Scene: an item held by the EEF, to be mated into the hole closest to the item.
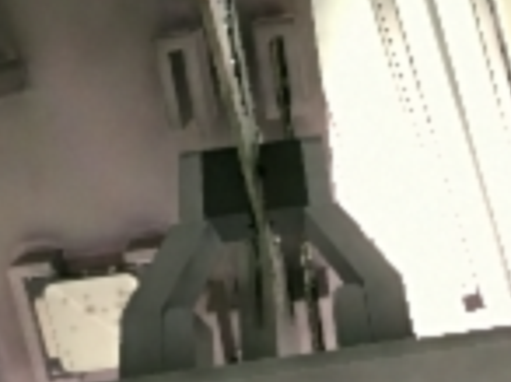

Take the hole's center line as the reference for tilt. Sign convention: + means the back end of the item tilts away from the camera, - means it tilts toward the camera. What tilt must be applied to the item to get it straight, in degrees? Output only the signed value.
+7

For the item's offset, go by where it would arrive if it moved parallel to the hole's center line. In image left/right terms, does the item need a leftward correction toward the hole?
Yes
